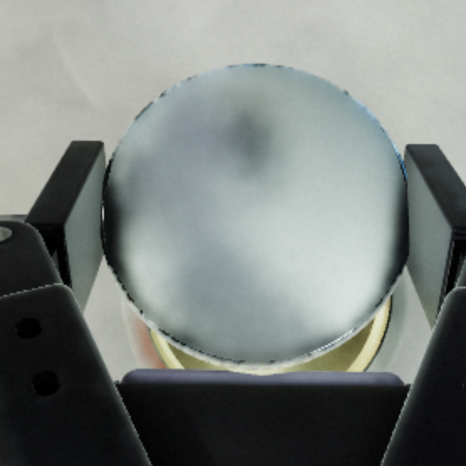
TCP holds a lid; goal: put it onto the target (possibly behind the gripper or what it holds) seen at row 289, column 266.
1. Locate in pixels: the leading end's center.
[255, 220]
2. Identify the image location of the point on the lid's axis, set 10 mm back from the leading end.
[256, 209]
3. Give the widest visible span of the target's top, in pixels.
256
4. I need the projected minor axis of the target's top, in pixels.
249
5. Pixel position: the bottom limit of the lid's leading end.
[256, 370]
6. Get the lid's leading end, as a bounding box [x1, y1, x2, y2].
[109, 86, 401, 370]
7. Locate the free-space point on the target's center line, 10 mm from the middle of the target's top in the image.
[267, 289]
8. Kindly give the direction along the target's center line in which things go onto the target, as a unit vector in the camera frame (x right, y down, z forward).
[0.02, 0.12, 0.99]
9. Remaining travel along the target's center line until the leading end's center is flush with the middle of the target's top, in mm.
Can't tell exactly when looking along the axis: probably 2 to 19 mm. A look from the side would help.
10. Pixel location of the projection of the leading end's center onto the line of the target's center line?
[267, 289]
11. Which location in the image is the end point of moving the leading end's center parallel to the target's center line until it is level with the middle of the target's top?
[255, 225]
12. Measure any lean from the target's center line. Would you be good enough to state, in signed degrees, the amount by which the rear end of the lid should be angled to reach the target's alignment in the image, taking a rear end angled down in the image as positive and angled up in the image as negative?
+7.5°
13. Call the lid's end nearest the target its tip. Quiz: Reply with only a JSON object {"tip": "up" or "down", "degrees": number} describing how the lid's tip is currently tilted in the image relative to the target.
{"tip": "down", "degrees": 7.5}
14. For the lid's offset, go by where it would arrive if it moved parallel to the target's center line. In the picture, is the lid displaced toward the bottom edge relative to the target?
No
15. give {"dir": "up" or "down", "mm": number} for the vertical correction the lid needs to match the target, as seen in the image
{"dir": "down", "mm": 15}
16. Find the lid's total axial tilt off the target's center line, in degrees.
7.5
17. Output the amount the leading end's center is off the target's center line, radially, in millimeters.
15
